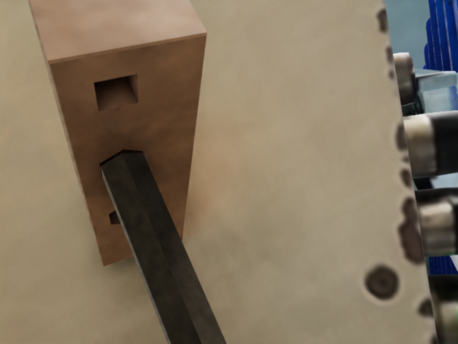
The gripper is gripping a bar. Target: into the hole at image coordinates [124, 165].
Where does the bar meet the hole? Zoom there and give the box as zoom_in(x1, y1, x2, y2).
zoom_in(0, 64, 280, 344)
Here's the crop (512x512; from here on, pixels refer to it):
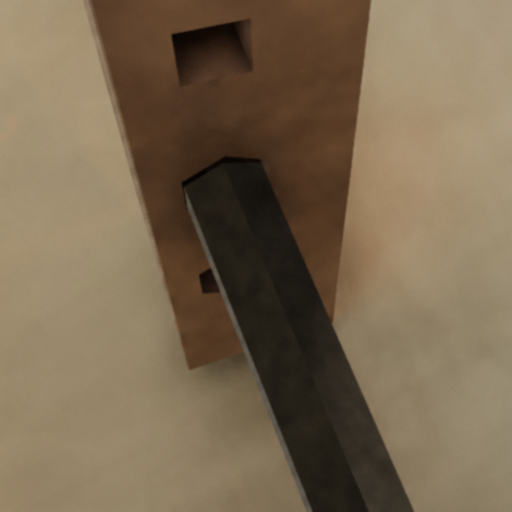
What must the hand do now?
Tilt the bar's back end 2.6° left and 6.8° to the near side, pivoting on its leading end. Shift the bar 9.4 mm to the far side. Then push it straight in.
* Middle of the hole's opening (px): (228, 184)
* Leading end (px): (223, 184)
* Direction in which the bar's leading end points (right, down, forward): [-0.43, -0.84, 0.34]
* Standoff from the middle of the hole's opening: 5.9 mm
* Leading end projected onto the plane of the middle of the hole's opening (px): (209, 144)
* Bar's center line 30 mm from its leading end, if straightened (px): (311, 431)
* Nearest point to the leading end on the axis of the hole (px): (241, 222)
